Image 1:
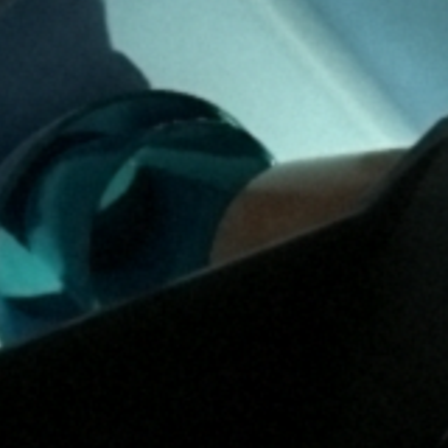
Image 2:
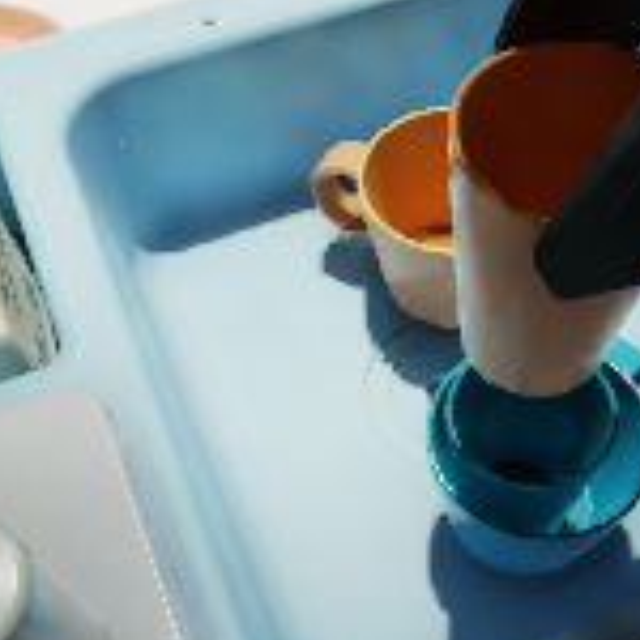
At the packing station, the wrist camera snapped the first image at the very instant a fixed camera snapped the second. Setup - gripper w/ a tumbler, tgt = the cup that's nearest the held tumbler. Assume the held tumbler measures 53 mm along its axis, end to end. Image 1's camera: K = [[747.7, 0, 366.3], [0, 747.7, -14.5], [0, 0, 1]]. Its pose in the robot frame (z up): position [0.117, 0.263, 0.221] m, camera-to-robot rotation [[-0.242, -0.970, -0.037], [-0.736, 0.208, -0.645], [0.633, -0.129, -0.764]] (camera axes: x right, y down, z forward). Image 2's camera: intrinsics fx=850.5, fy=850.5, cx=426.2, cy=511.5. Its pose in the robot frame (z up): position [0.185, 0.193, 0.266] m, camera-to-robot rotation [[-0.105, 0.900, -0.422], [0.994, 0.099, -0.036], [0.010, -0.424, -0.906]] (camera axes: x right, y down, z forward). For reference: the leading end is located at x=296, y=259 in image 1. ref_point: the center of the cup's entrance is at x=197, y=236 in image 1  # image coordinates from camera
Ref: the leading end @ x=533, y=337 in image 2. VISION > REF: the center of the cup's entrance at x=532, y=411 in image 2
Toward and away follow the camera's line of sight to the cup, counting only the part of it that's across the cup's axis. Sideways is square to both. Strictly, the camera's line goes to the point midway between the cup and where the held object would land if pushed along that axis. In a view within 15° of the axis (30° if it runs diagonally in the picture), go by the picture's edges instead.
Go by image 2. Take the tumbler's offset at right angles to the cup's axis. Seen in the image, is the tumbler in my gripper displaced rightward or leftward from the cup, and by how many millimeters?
Leftward, 3.3 mm
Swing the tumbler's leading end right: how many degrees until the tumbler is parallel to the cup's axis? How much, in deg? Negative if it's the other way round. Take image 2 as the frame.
1
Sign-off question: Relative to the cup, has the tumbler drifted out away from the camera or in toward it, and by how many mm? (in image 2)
Out away from the camera, 1.3 mm
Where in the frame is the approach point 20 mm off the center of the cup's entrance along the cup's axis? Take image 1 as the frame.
x=256, y=252
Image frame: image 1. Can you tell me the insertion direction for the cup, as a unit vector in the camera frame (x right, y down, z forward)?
[-0.63, 0.13, 0.76]
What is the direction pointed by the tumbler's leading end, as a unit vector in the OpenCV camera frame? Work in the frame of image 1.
[-0.62, 0.13, 0.78]
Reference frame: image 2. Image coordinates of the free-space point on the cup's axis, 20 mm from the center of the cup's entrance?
x=544, y=361
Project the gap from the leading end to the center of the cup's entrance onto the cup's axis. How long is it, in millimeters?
25.8 mm
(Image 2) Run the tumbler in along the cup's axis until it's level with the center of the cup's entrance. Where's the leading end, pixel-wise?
x=519, y=403
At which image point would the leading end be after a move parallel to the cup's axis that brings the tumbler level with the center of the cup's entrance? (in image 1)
x=215, y=237
